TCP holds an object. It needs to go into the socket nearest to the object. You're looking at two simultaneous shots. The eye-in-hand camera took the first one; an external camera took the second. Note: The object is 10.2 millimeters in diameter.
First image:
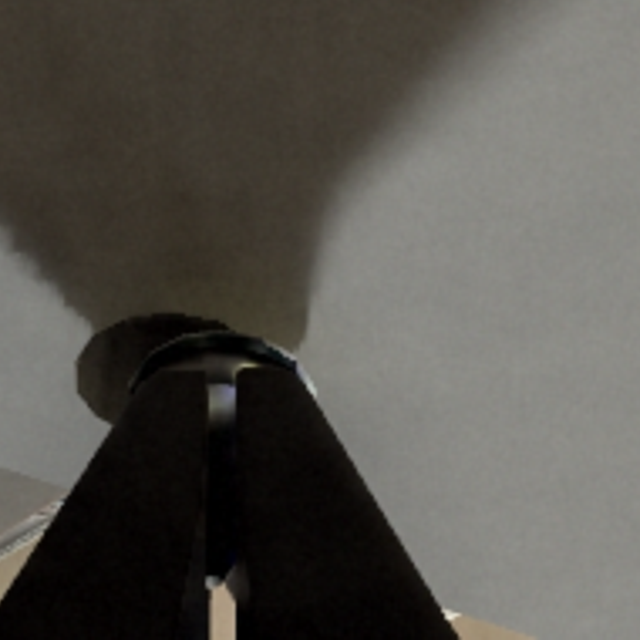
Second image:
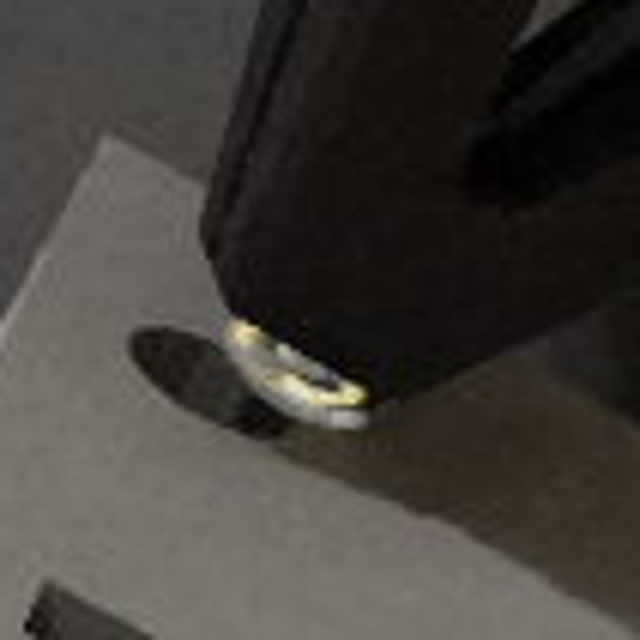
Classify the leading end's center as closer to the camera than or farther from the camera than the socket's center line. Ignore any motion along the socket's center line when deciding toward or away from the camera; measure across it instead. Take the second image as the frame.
Closer

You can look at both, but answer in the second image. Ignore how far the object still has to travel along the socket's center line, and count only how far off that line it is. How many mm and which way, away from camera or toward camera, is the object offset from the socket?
1 mm toward the camera.

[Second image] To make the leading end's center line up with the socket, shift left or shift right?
Left

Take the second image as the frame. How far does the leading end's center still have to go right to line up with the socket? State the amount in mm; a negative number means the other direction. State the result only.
-4
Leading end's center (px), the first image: (223, 377)
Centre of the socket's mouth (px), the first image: (172, 379)
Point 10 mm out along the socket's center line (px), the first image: (161, 530)
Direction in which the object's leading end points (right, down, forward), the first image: [0.02, -0.62, 0.78]
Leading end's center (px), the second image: (290, 391)
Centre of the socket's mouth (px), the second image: (212, 382)
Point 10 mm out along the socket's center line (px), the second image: (290, 243)
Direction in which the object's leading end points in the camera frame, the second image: [-0.47, 0.79, 0.39]
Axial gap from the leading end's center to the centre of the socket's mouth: 2 mm
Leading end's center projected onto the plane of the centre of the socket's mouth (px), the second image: (271, 424)
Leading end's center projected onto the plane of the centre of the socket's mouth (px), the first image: (224, 343)
